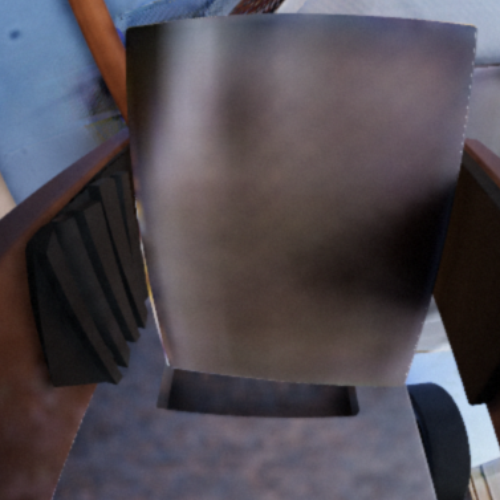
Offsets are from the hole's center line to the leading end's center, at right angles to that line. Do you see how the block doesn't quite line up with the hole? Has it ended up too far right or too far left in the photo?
It's ended up too far right.

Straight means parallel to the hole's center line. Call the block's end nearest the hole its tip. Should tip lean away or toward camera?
away

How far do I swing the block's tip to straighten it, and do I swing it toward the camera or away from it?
11°, away from the camera

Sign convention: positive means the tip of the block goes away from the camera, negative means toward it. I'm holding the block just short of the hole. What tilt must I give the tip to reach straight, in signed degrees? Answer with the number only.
11

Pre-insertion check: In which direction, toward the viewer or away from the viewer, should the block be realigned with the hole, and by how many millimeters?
Away from the viewer, 7.7 mm

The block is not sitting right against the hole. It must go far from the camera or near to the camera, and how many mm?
Far from the camera, by 7.7 mm.

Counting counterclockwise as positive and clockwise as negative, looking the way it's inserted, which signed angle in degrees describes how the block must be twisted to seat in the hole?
5°

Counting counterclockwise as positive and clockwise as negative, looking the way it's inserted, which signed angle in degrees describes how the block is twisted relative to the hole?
-5°
